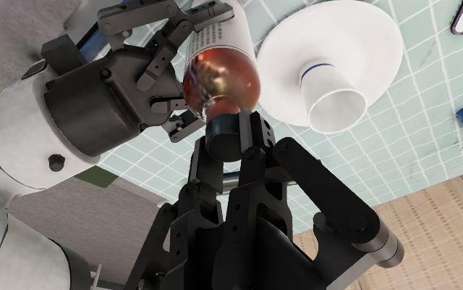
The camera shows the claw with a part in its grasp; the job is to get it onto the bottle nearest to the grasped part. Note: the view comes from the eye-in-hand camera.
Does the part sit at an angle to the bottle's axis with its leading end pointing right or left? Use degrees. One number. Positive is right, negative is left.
0
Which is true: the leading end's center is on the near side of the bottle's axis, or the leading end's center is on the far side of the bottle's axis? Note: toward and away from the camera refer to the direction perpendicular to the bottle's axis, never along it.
near side
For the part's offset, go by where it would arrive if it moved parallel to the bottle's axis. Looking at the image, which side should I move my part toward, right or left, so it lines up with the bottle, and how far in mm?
Left, 3 mm
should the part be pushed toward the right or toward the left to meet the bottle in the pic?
toward the left
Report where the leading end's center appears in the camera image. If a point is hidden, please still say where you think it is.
(228, 130)
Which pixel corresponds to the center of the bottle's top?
(224, 127)
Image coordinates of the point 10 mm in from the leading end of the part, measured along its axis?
(229, 141)
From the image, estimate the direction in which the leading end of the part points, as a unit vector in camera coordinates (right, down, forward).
[-0.07, -0.74, 0.67]
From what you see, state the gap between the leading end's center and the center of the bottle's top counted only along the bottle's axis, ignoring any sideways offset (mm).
6
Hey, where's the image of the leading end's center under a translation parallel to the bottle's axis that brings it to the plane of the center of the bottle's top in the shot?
(227, 123)
